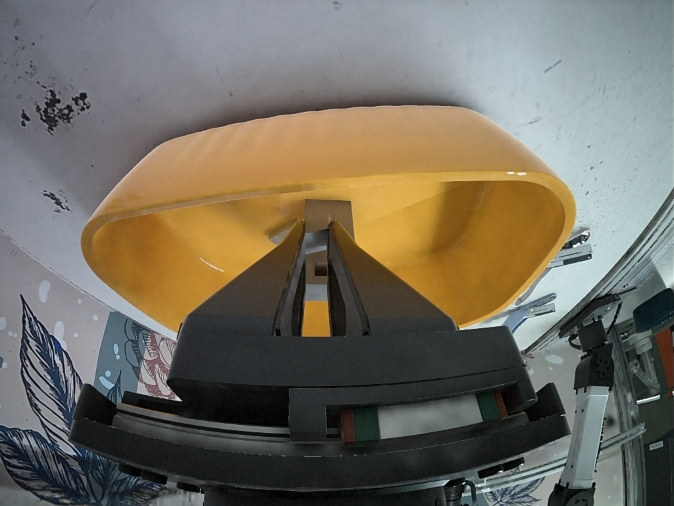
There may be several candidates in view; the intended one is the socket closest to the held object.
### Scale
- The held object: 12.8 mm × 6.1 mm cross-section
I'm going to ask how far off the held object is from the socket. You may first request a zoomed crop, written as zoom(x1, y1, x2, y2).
zoom(240, 170, 380, 310)
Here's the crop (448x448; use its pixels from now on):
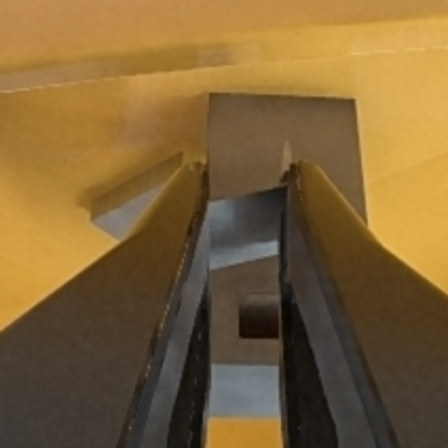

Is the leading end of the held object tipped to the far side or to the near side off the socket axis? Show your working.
If it were straight, the held object would be seen about 35° from end-on
It's seen about 20° from end-on
Its rear end leans 35 - 20 = 15° to the near side, so its leading end points to the far side
Final answer: Far side

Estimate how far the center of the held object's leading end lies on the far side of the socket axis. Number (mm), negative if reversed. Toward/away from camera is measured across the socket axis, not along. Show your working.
Leading end at (241, 242), socket at (285, 317)
Gap along the axis ≈ 13.9 mm
Pushed straight in, it lands at (236, 291)
Its miss has a component of 18.6 px to the far side
Scale that way ≈ 5.24 px/mm
Offset = 18.6 / 5.24 = 3.5 mm
Final answer: 3.5

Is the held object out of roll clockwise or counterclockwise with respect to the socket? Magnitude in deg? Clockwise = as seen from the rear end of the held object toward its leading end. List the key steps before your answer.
Across its leading end, its midline runs from (200, 252) to (282, 233)
Matched to the socket, that would run from (199, 242) to (283, 243)
So it's rolled about 15° counterclockwise
Final answer: 15° counterclockwise

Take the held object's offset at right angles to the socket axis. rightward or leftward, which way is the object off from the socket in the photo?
leftward

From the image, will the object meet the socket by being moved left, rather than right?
No
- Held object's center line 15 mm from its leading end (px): (243, 205)
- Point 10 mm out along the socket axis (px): (291, 283)
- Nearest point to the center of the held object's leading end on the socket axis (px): (293, 269)
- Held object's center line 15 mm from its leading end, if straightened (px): (247, 180)
